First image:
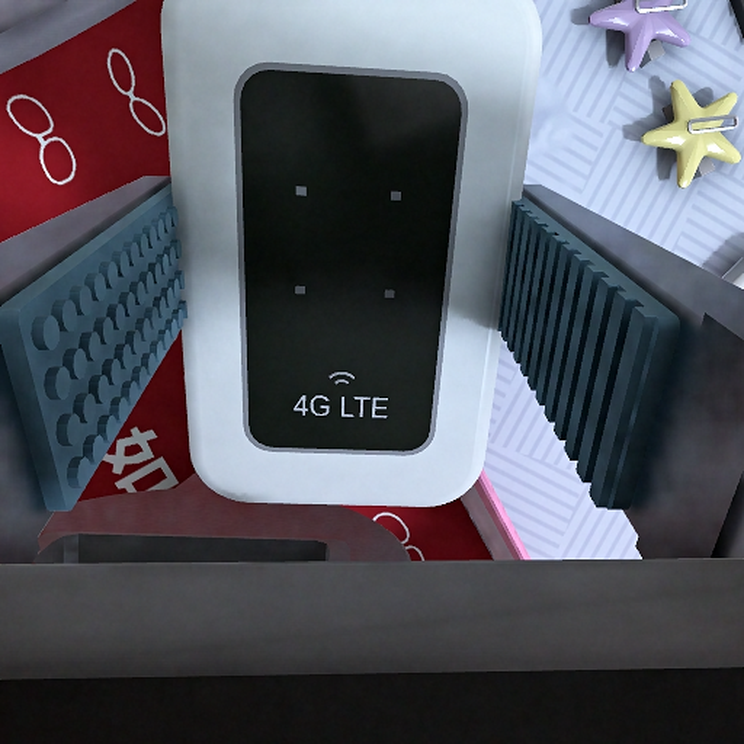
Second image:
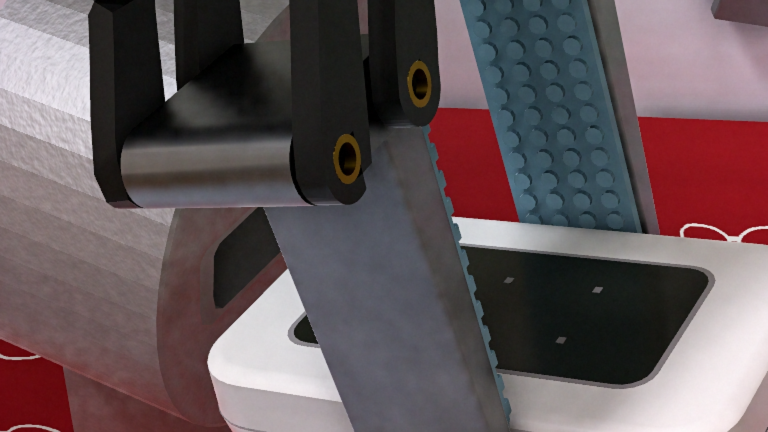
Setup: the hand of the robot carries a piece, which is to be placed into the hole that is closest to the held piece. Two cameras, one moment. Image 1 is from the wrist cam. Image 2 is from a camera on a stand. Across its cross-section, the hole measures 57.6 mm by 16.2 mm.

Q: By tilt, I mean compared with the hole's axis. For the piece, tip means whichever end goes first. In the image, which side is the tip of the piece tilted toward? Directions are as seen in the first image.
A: Right
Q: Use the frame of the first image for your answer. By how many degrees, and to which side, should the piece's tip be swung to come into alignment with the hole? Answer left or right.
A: 2 degrees, left
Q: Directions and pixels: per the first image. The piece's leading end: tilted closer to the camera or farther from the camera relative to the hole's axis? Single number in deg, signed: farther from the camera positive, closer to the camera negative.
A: 16
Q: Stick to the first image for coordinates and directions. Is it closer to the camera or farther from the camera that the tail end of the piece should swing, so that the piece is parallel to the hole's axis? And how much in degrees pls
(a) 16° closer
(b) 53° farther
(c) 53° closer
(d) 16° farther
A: d
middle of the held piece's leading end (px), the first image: (337, 489)
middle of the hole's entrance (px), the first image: (189, 551)
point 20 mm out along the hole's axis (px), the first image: (191, 456)
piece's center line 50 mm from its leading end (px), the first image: (346, 247)
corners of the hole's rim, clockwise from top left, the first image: (24, 564), (63, 533), (330, 540), (329, 572)
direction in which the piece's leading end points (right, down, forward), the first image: [-0.05, 0.93, 0.38]
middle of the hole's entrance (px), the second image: (295, 205)
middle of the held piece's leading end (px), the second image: (276, 313)
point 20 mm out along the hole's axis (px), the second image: (385, 239)
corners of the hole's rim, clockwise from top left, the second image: (213, 247), (369, 103), (365, 168), (213, 317)
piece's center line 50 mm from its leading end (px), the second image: (530, 346)
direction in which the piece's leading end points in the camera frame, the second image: [-0.86, -0.08, 0.50]
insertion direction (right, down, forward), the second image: [-0.88, -0.32, 0.36]
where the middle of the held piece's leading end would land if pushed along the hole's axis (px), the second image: (210, 286)
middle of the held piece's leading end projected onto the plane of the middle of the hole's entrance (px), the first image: (334, 555)
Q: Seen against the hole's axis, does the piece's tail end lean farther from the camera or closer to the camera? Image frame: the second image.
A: closer
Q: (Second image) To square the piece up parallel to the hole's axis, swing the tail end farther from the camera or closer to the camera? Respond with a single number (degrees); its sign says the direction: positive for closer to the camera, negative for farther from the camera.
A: -10
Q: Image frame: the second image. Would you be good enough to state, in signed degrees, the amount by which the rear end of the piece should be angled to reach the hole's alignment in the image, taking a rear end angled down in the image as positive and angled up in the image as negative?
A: +13°
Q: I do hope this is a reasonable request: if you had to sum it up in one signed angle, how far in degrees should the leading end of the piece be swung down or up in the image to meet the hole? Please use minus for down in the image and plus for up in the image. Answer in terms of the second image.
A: +13°
